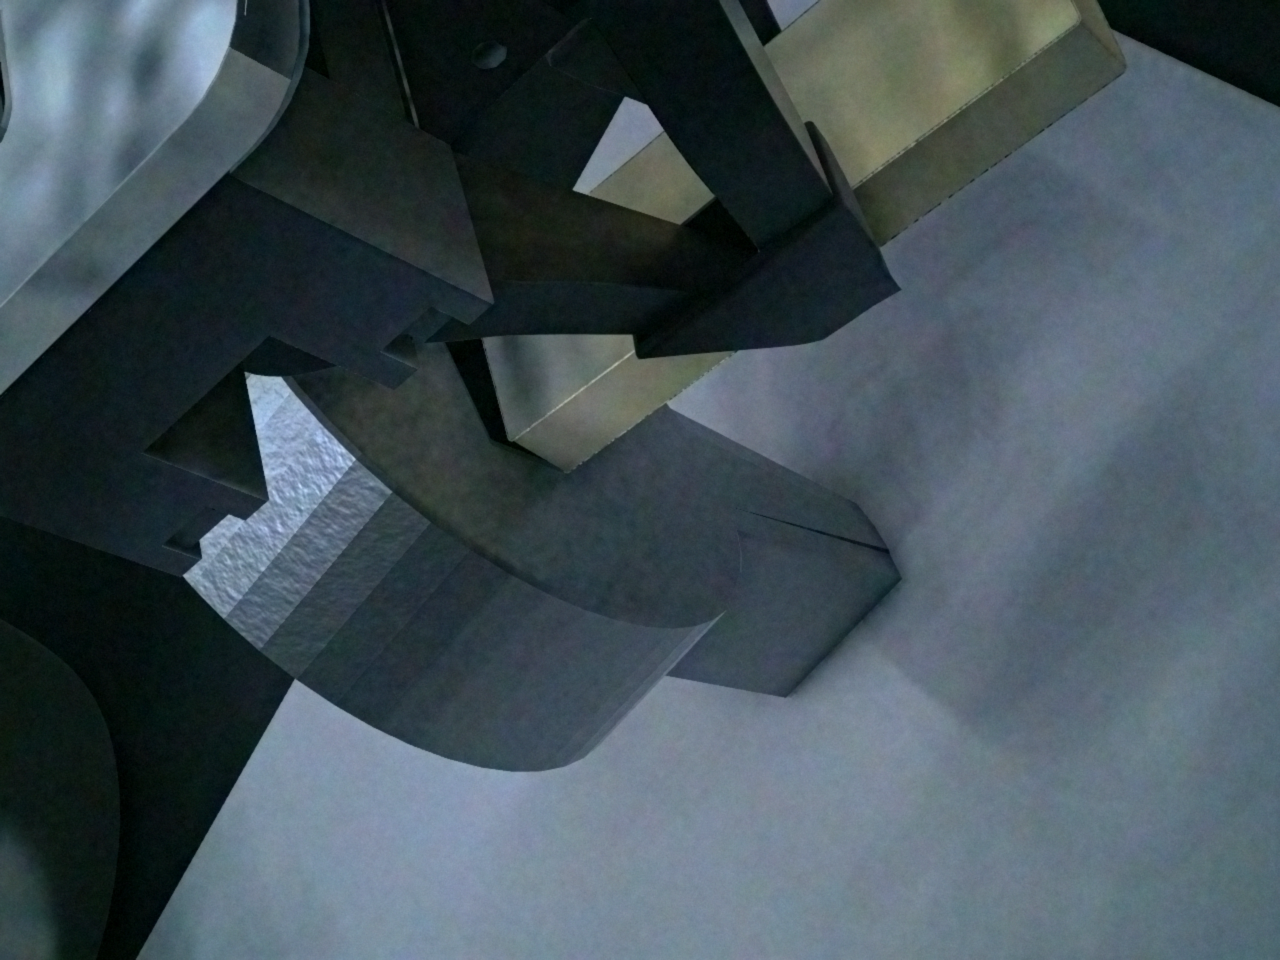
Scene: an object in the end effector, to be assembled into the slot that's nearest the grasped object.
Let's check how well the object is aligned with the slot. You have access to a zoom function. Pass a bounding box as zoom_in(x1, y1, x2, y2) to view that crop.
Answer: zoom_in(270, 0, 1060, 790)
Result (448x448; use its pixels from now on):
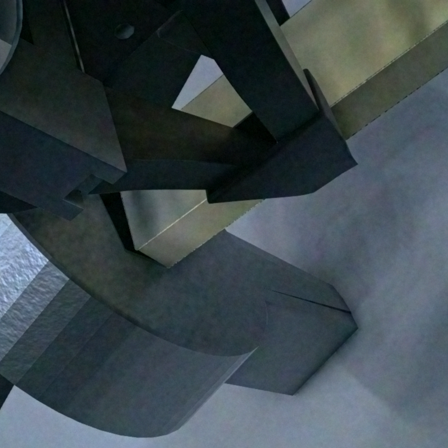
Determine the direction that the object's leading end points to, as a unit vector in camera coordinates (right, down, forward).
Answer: [-0.75, 0.54, 0.38]
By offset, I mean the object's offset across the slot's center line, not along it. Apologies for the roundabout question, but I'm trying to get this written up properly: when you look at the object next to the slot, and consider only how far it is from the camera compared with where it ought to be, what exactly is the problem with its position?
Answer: It's too close to the camera
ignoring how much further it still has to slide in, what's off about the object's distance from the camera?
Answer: it's too close
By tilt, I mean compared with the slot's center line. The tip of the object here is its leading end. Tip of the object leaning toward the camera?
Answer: No
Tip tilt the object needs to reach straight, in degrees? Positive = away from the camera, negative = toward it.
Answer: -1.9°
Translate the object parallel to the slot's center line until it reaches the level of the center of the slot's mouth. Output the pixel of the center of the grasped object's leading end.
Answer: [131, 226]
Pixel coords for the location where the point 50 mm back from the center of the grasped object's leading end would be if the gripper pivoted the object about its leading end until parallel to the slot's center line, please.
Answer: [295, 32]
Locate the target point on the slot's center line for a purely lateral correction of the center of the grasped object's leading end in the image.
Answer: [133, 206]
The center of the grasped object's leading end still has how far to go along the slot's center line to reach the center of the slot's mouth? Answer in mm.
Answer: 3 mm
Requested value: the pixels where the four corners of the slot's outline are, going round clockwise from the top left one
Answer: [87, 168], [126, 184], [165, 264], [125, 249]
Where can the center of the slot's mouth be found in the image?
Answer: [125, 215]
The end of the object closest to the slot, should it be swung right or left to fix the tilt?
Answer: It should be swung right.
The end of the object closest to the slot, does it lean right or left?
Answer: It leans left.
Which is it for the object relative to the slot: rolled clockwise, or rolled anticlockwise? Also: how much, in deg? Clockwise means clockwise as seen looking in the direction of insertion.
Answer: Clockwise, 1.3 degrees
